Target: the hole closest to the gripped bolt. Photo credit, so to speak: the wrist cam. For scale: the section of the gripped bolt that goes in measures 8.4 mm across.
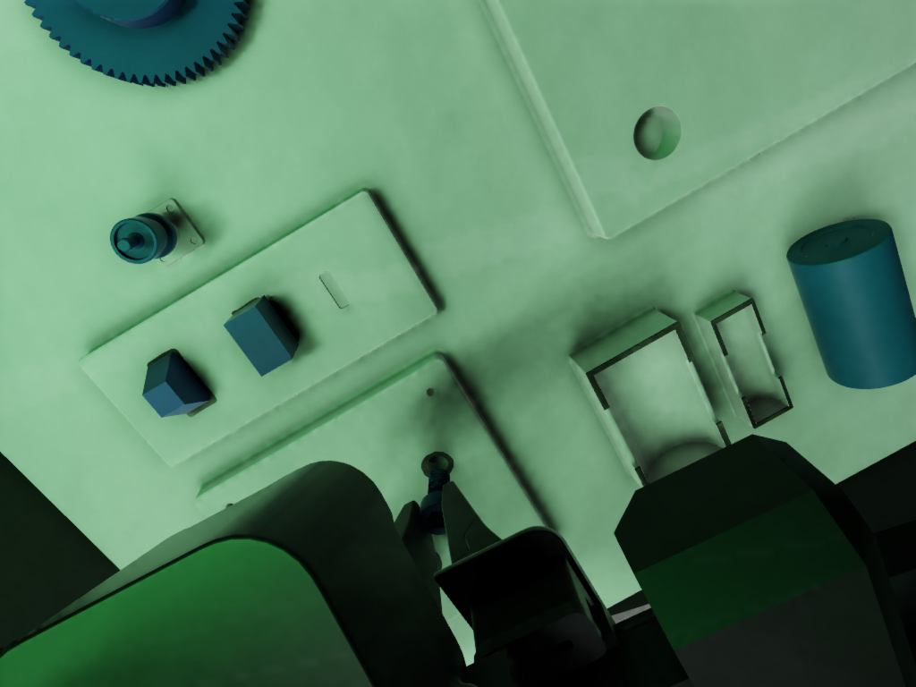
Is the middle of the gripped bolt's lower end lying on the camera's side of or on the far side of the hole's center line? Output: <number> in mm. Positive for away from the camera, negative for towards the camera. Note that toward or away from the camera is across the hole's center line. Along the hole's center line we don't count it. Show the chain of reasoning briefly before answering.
Leading end at (439, 477), hole at (437, 465)
Gap along the axis ≈ 4.4 mm
Pushed straight in, it lands at (438, 471)
Its miss has a component of 5.5 px away from the camera
Scale that way ≈ 2.18 px/mm
Offset = 5.5 / 2.18 = 2.5 mm
Answer: 2.5

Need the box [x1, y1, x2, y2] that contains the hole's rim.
[426, 455, 448, 475]

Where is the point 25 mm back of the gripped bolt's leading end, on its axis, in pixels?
(438, 515)

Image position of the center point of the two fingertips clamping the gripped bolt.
(433, 504)

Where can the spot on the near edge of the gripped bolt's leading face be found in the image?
(437, 467)

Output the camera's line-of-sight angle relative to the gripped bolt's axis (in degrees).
31°

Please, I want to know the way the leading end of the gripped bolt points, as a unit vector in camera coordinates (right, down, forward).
[-0.02, -0.31, 0.95]
